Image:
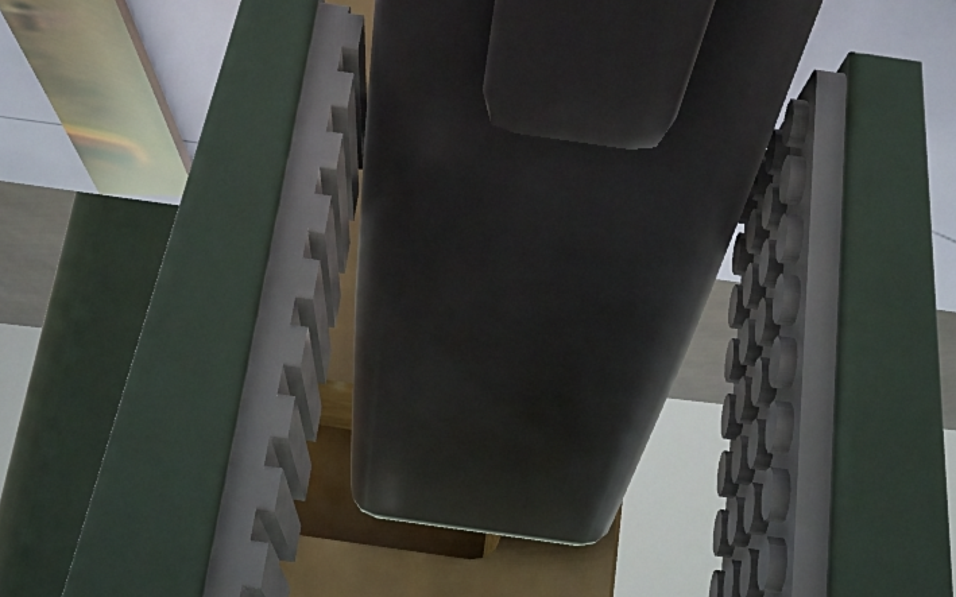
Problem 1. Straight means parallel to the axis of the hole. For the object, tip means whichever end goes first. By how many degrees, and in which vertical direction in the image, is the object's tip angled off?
12° down
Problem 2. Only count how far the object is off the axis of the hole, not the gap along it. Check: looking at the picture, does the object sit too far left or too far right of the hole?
Too far right
